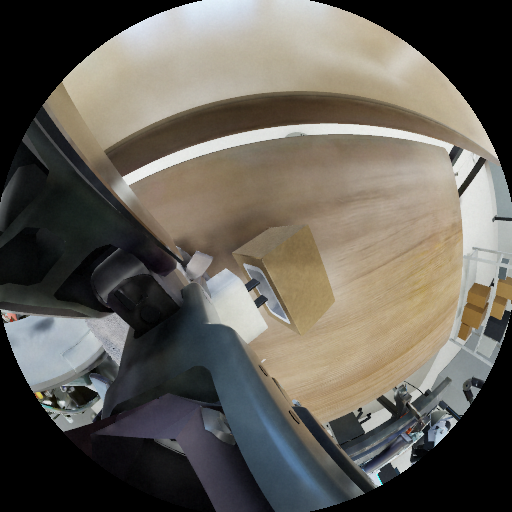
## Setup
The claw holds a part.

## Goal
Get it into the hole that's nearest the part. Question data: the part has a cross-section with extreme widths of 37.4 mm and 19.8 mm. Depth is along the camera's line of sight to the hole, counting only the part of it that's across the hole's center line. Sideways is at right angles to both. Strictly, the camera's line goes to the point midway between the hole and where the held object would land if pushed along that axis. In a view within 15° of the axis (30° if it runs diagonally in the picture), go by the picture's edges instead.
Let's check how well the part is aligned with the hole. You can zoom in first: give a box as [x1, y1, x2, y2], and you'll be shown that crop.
[170, 210, 340, 380]
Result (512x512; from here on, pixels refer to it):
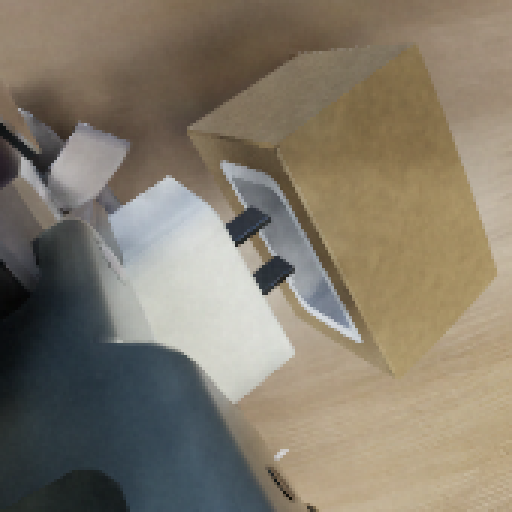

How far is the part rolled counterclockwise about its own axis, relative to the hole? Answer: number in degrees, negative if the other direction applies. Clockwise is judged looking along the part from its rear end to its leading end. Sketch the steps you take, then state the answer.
Across its leading end, its midline runs from (260, 209) to (288, 265)
Matched to the hole, that would run from (257, 208) to (291, 267)
So it's rolled about 9° clockwise
Answer: -9

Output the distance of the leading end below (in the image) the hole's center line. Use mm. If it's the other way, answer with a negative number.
-4.6

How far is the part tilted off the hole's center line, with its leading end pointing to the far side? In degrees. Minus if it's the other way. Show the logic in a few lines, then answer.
If it were straight, the part would be seen about 74° from end-on
It's seen about 75° from end-on
Its rear end leans 75 - 74 = 1° to the far side, so its leading end points to the near side
Answer: -1

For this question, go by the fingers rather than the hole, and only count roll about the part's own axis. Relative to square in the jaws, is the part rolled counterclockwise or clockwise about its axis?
clockwise

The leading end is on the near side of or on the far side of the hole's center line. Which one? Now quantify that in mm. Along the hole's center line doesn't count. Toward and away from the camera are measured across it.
Hard to tell from this view: probably between 18.0 mm to the near side and 8.0 mm to the near side. I'd look again from closer, or from another side.

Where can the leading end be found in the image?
(274, 238)

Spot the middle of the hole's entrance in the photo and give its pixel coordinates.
(291, 255)

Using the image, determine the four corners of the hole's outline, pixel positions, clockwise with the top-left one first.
(227, 173), (276, 189), (355, 333), (303, 302)

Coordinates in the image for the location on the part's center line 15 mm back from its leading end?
(208, 288)

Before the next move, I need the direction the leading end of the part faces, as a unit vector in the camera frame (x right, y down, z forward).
[0.77, -0.54, 0.34]

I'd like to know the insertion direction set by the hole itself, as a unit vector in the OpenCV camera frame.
[0.76, -0.54, 0.36]

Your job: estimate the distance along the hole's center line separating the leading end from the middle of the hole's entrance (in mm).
5.0 mm

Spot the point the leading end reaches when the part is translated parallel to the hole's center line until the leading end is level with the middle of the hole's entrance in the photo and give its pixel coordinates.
(295, 222)
